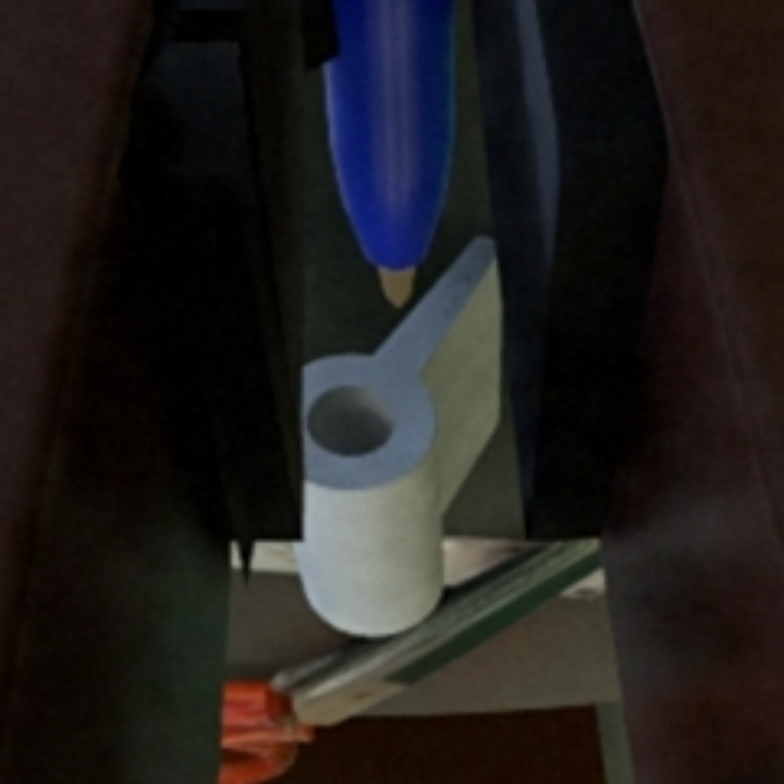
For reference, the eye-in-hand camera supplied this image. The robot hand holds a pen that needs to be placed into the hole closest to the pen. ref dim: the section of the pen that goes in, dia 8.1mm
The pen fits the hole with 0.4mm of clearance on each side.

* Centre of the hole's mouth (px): [350, 420]
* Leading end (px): [398, 308]
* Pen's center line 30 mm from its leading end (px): [386, 23]
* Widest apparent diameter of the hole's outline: 89 px
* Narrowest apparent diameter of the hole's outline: 71 px
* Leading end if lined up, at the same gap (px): [326, 229]
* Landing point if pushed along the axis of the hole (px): [412, 489]
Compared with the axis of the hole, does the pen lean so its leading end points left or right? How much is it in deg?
Left, 0.8°
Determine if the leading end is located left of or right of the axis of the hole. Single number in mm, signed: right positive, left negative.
5
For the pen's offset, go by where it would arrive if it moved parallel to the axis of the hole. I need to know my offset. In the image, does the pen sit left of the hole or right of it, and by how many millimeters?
Right of it, 5 mm
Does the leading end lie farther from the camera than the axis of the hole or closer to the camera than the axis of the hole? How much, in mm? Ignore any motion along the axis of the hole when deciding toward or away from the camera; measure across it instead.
Closer, 9 mm
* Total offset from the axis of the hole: 10 mm
